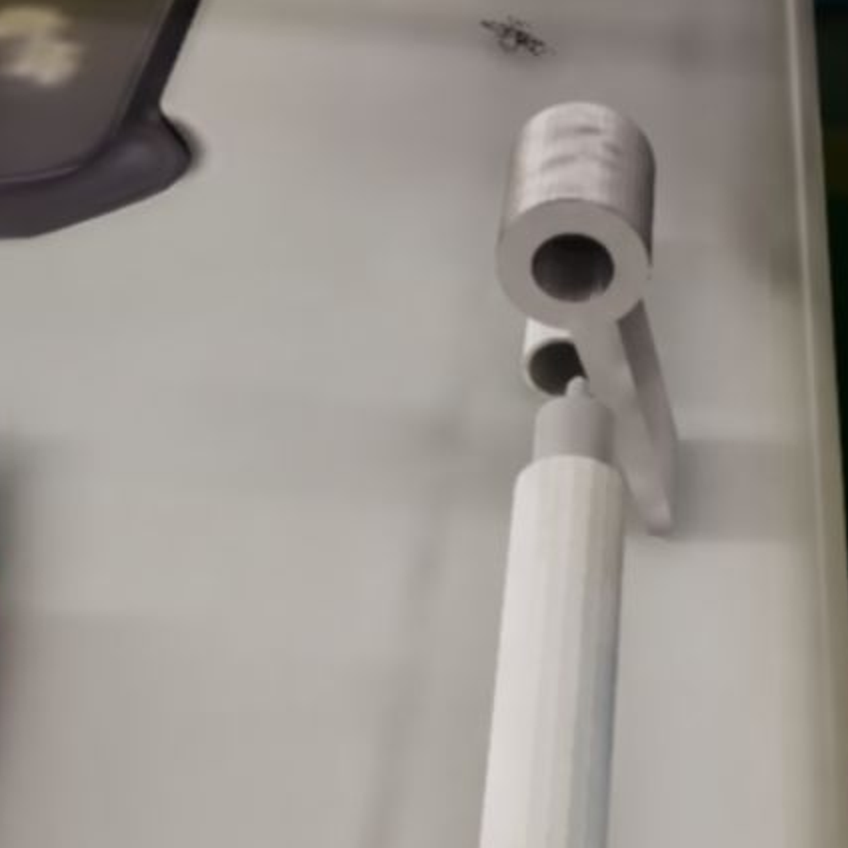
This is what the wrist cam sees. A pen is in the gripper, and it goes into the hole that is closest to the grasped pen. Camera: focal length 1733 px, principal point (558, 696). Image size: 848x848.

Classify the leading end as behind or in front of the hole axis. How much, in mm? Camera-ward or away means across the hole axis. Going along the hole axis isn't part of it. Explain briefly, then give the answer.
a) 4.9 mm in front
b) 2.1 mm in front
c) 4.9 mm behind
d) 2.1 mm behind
Leading end at (579, 379), hole at (572, 268)
Gap along the axis ≈ 23.6 mm
Pushed straight in, it lands at (589, 255)
Its miss has a component of 14.4 px toward the viewer
Scale that way ≈ 6.85 px/mm
Offset = 14.4 / 6.85 = 2.1 mm
So: b
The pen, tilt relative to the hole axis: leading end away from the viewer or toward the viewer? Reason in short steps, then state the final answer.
If it were straight, the pen would be seen about 39° from end-on
It's seen about 48° from end-on
Its tail end leans 48 - 39 = 9° away from the viewer, so its leading end points toward the viewer
So: toward
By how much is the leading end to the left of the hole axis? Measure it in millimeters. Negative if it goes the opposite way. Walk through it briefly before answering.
Leading end at (579, 379), hole at (572, 268)
Gap along the axis ≈ 23.6 mm
Pushed straight in, it lands at (589, 255)
Its miss has a component of 15.8 px to the right
Scale that way ≈ 8.17 px/mm
Offset = 15.8 / 8.17 = 1.9 mm
So: -1.9
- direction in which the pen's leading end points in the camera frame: [0.06, -0.85, 0.52]
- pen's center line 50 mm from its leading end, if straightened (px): (550, 719)
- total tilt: 9 degrees
